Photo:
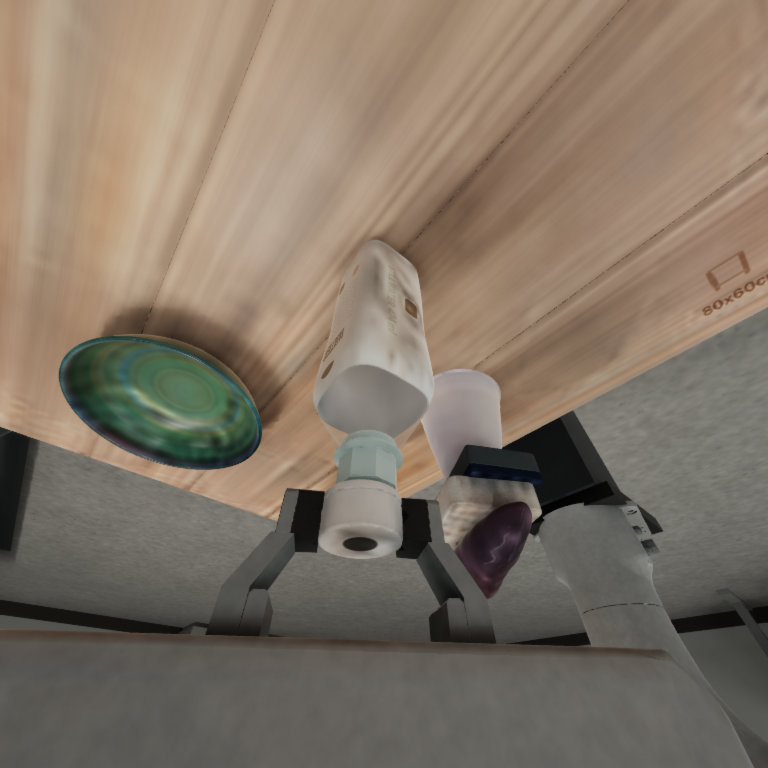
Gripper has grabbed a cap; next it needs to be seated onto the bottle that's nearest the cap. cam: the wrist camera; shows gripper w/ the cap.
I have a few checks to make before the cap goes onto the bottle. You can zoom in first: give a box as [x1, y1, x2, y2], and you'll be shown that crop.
[270, 460, 410, 600]
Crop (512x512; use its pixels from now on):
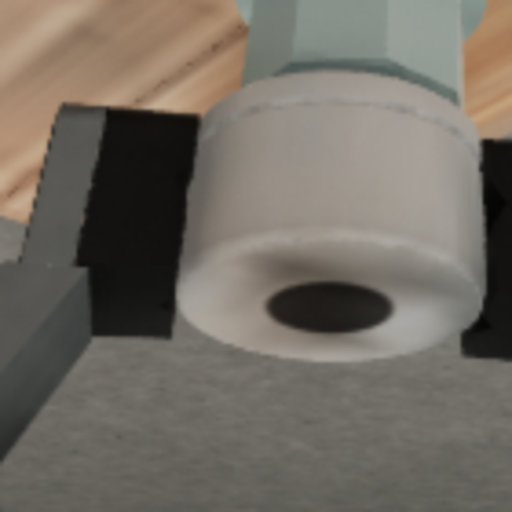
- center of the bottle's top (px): [353, 118]
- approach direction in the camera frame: [0.02, -0.67, 0.74]
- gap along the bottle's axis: 3.3 mm
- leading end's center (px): [338, 144]
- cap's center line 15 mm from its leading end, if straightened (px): [328, 284]
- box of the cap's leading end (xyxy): [195, 67, 479, 209]
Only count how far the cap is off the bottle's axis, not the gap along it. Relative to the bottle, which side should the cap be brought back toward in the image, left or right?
Right
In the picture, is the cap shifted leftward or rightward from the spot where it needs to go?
It's shifted leftward.
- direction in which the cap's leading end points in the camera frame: [0.00, -0.67, 0.74]
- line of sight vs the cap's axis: 62°
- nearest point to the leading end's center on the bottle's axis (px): [352, 145]
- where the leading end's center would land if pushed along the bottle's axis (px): [340, 117]
